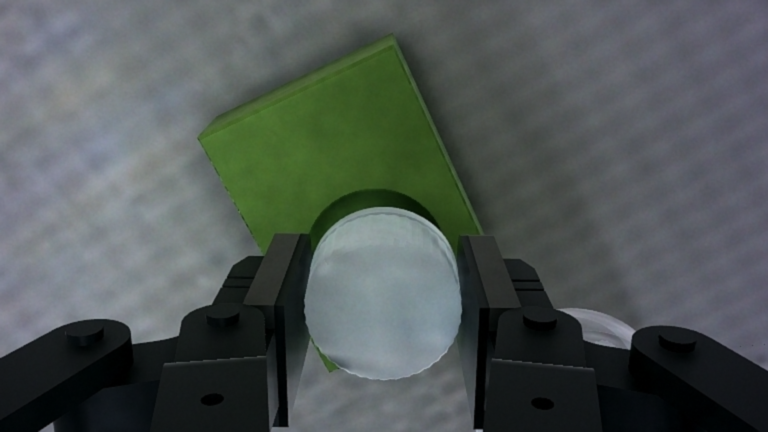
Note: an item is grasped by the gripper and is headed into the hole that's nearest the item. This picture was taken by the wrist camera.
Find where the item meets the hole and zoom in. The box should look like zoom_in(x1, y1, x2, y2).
zoom_in(200, 42, 590, 432)
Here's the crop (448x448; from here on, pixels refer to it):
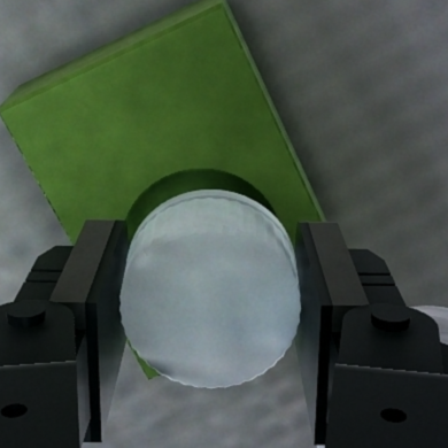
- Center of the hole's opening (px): (201, 246)
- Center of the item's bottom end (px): (211, 270)
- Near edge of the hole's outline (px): (203, 168)
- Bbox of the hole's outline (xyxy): [121, 168, 282, 319]
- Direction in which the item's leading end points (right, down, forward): [0.03, -0.35, 0.94]
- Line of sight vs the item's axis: 25°
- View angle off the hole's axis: 23°
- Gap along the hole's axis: 36.2 mm
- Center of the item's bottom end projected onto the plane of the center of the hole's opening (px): (211, 201)
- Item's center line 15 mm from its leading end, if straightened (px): (211, 307)
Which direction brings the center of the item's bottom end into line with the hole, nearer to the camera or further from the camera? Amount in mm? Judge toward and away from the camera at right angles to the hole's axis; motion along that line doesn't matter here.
Further, 10.5 mm
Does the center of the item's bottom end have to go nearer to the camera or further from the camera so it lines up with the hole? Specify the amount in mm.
Further, 10.5 mm
